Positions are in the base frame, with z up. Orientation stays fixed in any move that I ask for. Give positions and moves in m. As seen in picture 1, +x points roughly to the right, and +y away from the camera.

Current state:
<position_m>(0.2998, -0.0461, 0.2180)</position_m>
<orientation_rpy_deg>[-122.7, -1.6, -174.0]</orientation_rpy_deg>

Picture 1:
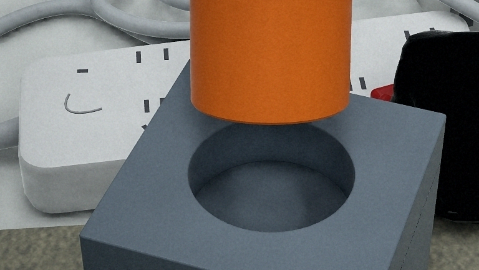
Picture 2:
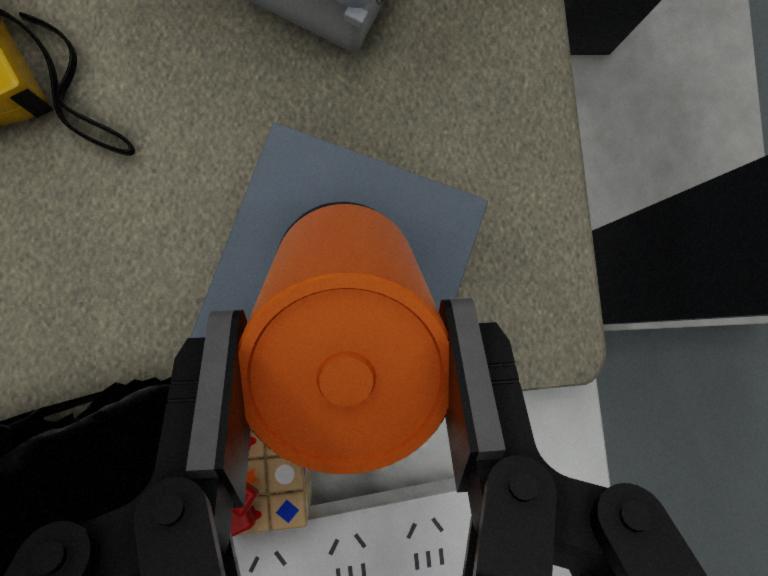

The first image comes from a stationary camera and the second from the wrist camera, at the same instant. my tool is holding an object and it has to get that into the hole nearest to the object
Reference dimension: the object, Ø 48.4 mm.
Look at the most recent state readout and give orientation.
[-122.7, -1.6, -174.0]
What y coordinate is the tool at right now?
-0.0461
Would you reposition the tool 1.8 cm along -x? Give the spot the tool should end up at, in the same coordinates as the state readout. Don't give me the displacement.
(0.2818, -0.0461, 0.2180)
